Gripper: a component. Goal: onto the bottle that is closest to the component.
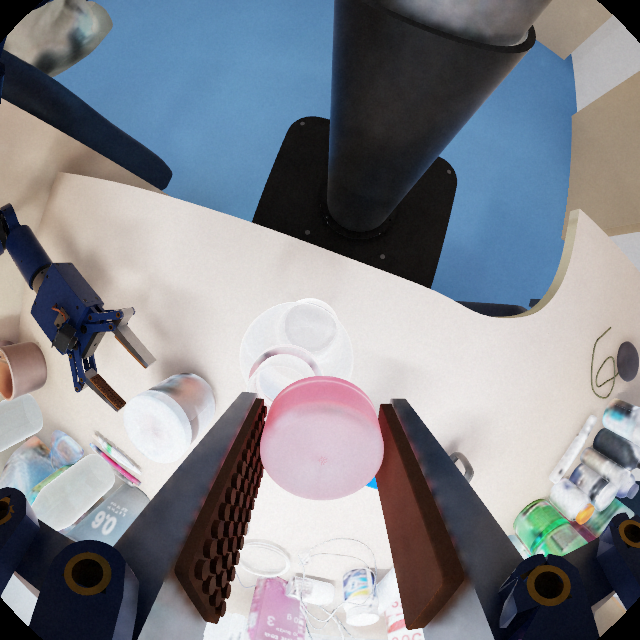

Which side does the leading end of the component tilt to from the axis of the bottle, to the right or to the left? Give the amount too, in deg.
Left, 1 degree

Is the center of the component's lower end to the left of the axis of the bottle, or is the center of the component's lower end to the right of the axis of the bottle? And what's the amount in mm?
Right, 15 mm

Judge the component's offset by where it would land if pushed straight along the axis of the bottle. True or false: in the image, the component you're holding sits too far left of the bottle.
False

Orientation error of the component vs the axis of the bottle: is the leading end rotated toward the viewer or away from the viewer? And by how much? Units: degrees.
Toward, 4 degrees

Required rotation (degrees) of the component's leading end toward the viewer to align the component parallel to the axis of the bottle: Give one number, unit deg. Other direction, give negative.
-4
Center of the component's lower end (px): [322, 425]
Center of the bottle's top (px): [280, 396]
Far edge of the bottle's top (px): [274, 427]
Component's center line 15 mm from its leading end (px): [321, 456]
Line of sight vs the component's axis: 30 degrees
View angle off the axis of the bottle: 22 degrees
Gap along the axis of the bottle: 24 mm
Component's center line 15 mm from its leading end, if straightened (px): [321, 452]
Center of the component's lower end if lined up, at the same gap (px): [268, 424]
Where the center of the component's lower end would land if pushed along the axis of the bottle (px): [322, 397]
